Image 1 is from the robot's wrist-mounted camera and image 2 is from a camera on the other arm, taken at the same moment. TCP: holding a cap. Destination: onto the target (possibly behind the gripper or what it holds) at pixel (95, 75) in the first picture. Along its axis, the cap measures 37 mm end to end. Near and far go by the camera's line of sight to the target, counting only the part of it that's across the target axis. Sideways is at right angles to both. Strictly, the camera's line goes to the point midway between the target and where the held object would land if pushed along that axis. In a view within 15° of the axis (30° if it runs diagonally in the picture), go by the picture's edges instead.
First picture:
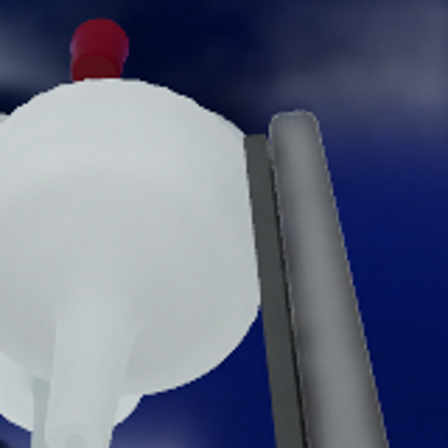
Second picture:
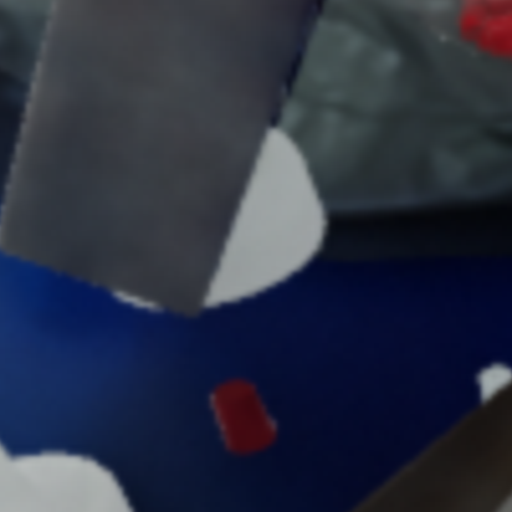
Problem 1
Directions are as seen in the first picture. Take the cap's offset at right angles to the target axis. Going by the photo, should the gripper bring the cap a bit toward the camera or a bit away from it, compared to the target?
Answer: A bit toward the camera, 3.8 mm.
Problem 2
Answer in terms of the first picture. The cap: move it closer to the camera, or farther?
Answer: Closer
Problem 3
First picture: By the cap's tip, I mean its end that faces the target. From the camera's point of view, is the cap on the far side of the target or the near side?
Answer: The far side
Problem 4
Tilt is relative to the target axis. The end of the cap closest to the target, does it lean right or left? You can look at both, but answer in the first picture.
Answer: It leans right.
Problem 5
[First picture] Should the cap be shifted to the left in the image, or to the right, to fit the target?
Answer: It should be shifted to the left.
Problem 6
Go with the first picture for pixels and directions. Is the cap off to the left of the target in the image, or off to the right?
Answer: It's off to the right.
